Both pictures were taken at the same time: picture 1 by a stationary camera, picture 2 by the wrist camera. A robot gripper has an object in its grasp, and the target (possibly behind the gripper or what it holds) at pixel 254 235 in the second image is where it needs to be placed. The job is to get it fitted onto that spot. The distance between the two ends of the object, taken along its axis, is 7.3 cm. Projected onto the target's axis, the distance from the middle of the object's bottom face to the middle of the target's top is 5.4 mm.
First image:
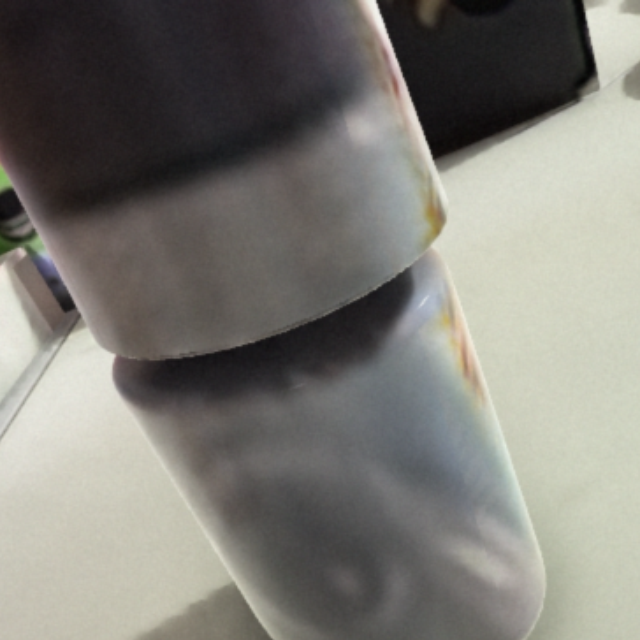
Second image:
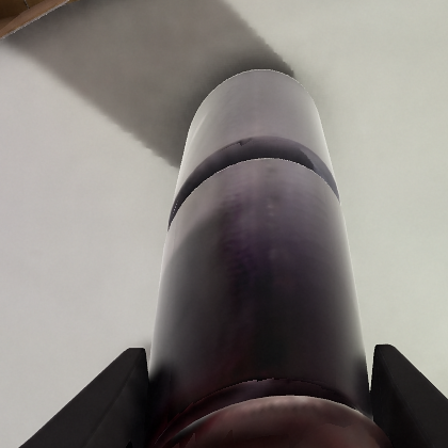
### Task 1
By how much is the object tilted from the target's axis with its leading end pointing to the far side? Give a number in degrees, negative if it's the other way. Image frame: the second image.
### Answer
-1
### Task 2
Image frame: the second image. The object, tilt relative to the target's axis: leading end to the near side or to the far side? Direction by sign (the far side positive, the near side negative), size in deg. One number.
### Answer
-1
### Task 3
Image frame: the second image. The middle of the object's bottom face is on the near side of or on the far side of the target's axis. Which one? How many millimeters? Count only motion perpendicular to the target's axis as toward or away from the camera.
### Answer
Far side, 1.8 mm
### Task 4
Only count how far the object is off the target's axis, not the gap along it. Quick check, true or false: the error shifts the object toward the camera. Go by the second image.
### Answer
False
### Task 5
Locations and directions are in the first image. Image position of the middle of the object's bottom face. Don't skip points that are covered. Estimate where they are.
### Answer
(250, 266)
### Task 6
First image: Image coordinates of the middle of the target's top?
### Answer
(255, 306)
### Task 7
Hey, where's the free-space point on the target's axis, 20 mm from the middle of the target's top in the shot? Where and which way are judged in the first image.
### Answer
(184, 160)
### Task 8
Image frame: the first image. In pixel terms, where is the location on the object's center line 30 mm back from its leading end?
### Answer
(135, 17)
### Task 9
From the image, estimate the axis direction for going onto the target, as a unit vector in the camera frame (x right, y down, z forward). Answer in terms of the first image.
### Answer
[0.45, 0.80, 0.40]
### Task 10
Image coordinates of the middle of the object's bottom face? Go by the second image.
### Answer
(254, 254)
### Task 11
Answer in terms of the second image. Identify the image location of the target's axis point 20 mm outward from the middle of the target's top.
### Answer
(254, 287)
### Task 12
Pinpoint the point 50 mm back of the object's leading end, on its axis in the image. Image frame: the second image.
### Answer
(257, 434)
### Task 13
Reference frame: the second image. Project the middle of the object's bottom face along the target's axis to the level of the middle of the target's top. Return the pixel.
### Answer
(254, 241)
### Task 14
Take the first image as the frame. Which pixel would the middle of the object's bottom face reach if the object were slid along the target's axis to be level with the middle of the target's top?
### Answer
(267, 303)
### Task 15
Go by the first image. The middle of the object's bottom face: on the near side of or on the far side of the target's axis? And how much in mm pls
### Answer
Near side, 1.0 mm
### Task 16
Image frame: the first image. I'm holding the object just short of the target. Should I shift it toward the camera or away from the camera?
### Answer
I should shift it away from the camera.
